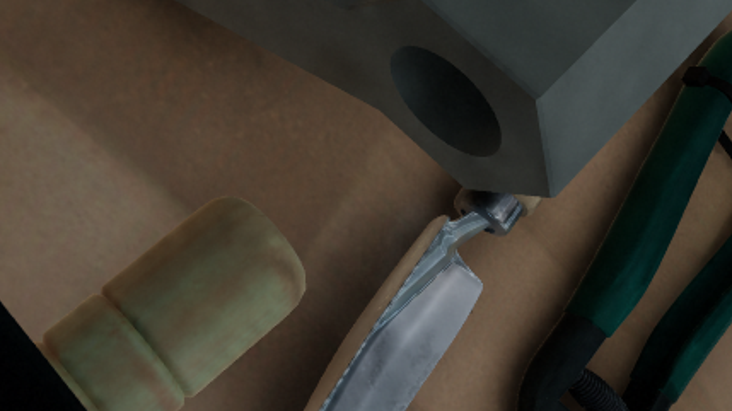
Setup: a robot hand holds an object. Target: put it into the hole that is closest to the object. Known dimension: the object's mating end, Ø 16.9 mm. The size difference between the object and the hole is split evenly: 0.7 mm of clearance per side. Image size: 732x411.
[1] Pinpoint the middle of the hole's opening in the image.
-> [443, 102]
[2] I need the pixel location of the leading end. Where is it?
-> [273, 236]
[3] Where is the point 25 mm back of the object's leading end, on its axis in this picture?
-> [114, 369]
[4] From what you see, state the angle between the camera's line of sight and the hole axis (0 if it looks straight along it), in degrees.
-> 63.7°
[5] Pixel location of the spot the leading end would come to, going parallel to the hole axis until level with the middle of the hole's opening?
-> [421, 94]
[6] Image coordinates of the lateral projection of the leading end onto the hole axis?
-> [293, 248]
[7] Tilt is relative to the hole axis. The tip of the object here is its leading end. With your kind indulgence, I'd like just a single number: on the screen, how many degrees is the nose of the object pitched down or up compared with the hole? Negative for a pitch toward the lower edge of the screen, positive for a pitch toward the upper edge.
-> -3.9°
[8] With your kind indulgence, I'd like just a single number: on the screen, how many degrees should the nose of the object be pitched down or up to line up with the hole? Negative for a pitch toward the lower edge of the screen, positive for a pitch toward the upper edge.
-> +3.9°
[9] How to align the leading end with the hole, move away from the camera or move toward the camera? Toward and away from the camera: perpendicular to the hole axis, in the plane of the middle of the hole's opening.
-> toward
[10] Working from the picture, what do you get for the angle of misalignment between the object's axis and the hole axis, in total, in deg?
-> 3.9°
